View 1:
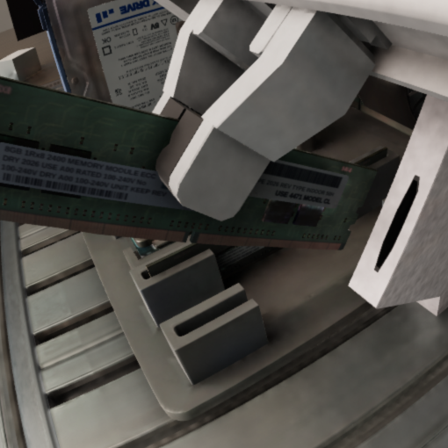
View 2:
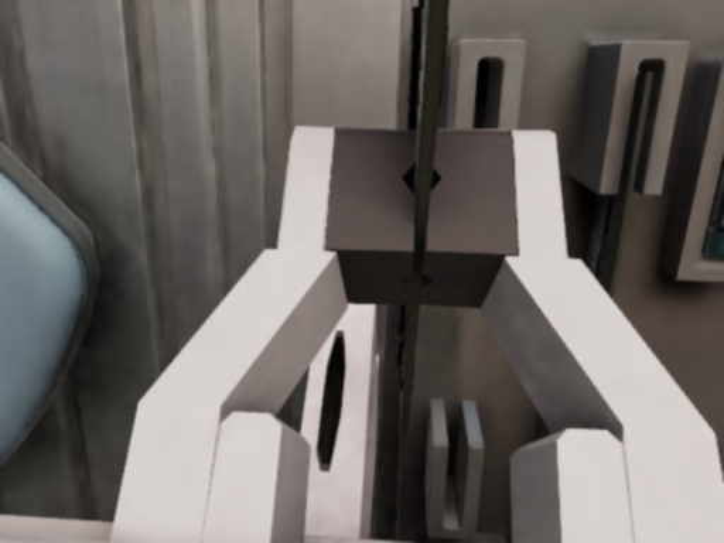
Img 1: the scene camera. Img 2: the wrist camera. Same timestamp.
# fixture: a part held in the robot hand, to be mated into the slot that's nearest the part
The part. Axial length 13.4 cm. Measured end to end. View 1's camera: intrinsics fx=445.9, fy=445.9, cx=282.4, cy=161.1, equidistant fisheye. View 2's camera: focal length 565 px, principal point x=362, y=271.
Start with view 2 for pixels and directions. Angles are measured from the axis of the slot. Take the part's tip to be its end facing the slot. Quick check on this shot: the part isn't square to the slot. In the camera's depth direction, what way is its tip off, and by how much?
Away from the camera, 2°
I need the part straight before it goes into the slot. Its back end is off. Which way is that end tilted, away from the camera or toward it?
Toward the camera.
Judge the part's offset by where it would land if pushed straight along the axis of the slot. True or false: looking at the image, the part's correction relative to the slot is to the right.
False
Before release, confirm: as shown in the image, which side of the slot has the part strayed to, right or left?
Right
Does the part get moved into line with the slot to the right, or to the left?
left
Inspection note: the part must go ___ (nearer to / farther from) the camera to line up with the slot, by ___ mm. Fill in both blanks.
Nearer to, 0.8 mm
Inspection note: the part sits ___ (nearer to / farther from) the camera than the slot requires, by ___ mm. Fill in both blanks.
Farther from, 0.8 mm
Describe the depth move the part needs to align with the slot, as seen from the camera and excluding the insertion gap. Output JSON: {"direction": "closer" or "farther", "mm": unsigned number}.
{"direction": "closer", "mm": 0.8}
